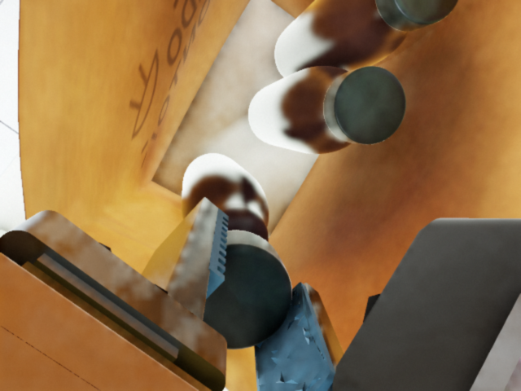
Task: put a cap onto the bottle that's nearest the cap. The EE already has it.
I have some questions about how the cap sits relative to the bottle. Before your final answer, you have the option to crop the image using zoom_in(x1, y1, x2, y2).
zoom_in(140, 210, 300, 370)
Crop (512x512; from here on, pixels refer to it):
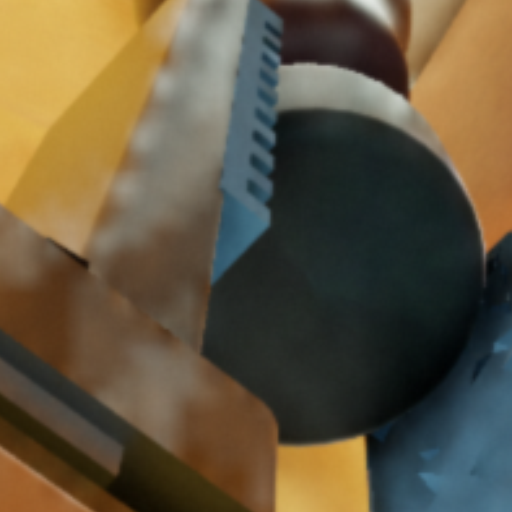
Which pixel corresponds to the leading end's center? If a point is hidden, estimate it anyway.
(299, 217)
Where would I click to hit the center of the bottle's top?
(319, 106)
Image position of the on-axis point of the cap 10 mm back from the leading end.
(306, 262)
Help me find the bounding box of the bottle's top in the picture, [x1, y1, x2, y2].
[237, 26, 399, 184]
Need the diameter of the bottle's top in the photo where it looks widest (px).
165
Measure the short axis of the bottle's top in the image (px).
155
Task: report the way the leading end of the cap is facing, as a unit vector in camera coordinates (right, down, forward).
[-0.13, -0.20, 0.97]
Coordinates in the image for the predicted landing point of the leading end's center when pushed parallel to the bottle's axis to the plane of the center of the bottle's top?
(264, 102)
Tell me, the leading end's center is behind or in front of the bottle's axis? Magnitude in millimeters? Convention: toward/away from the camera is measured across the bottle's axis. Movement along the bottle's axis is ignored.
3.2 mm in front
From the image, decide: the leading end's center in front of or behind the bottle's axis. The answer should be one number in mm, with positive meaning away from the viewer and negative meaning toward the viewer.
-3.2
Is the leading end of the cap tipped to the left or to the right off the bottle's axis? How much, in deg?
3° right
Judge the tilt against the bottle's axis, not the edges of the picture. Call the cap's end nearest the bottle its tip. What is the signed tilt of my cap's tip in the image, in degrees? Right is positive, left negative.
3°
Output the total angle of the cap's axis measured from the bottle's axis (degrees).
3
